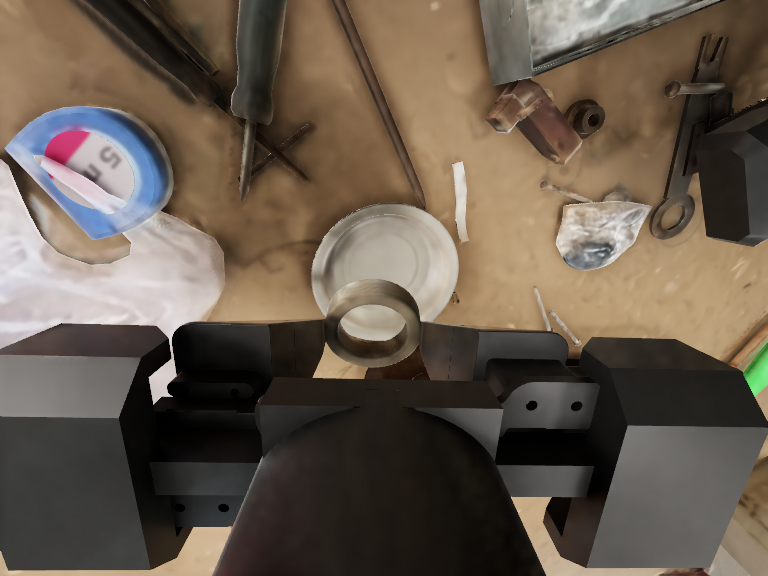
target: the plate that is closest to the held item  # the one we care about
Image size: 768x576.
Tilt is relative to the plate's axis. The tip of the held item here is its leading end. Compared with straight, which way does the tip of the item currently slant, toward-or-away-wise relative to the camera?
Toward the camera
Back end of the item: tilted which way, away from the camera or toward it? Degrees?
Away from the camera, 4.0°
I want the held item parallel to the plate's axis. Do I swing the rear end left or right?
right
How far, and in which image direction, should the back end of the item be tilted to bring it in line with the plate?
11.3° to the right
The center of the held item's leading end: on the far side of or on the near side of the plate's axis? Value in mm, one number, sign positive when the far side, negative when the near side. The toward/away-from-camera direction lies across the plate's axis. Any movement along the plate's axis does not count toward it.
-10.5
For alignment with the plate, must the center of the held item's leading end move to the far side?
yes
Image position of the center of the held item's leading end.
[373, 317]
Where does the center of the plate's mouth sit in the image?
[387, 279]
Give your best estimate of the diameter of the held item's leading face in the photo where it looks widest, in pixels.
92
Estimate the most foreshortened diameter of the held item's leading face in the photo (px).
72
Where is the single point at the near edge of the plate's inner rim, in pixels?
[364, 214]
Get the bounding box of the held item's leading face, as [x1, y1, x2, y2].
[327, 277, 418, 350]
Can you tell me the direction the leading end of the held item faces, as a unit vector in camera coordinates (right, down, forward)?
[-0.02, -0.55, 0.83]
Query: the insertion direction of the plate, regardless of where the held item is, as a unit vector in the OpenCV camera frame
[-0.18, -0.44, 0.88]
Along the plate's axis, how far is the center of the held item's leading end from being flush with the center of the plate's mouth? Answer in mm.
55.9 mm
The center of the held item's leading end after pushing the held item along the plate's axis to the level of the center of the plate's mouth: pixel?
[360, 274]
